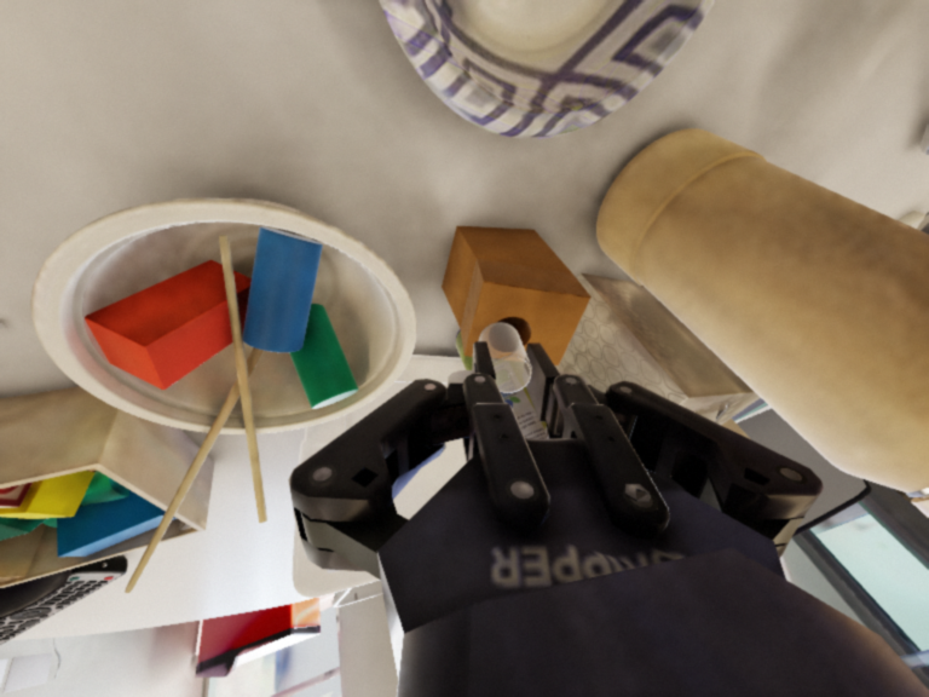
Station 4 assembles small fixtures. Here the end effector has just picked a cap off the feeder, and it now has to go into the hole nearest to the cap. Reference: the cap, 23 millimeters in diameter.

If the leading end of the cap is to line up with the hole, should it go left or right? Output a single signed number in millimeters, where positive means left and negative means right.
-6.9
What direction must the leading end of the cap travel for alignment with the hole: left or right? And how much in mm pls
right, 6.9 mm
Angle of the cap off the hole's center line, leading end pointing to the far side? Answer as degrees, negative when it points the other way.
11
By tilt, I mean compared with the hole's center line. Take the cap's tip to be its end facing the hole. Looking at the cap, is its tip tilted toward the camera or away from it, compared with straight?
away
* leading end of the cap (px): (499, 341)
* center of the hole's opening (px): (509, 335)
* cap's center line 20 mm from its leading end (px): (504, 358)
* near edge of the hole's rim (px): (504, 318)
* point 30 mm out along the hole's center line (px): (521, 369)
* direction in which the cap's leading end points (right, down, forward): [-0.05, -0.44, 0.90]
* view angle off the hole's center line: 37 degrees
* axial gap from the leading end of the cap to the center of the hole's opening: 4.8 mm
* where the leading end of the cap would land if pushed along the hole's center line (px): (497, 336)
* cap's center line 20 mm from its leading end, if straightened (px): (505, 364)
